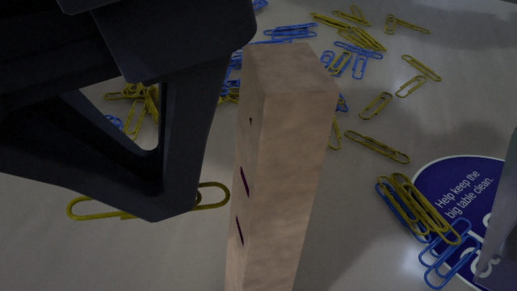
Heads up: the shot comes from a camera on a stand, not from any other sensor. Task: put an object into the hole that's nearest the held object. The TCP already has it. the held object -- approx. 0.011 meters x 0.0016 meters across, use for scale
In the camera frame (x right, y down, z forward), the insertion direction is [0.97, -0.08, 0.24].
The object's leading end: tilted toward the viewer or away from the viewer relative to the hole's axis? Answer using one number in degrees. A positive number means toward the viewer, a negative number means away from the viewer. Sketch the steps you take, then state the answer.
Leading end at x=229, y=192
50 mm back along its center line: x=67, y=211
If it were straight, that would be at x=67, y=210
The difference has a component of 0.5 px toward the viewer
At about 0.59 px/mm, that's 0.5 / 0.59 = 0.8 mm
Its rear end leans asin(0.8 / 50) = 1° that way, so its leading end points away from the viewer
So: -1
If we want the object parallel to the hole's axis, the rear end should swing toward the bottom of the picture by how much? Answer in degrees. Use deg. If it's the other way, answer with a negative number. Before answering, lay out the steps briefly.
Leading end at x=229, y=192
50 mm back along its center line: x=67, y=211
If it were straight, that would be at x=67, y=210
The difference has a component of 1.5 px toward the bottom of the picture
At about 3.33 px/mm, that's 1.5 / 3.33 = 0.5 mm
Its rear end leans asin(0.5 / 50) = 1° that way, so its leading end points toward the top of the picture
So: -1
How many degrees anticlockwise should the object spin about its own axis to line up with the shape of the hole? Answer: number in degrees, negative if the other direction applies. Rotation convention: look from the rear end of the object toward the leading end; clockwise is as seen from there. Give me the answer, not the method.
4
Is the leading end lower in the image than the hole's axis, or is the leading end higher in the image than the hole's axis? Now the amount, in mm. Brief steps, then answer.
Leading end at x=229, y=192, hole at x=244, y=181
Gap along the axis ≈ 4.9 mm
Pushed straight in, it lands at x=244, y=191
Its miss has a component of 9.7 px toward the bottom of the picture
Scale that way ≈ 3.04 px/mm
Offset = 9.7 / 3.04 = 3.2 mm
So: 3.2 mm lower
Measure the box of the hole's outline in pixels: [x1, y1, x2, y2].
[240, 166, 249, 197]
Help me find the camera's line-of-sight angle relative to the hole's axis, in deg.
78
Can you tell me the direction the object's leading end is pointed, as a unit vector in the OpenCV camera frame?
[0.96, -0.09, 0.26]
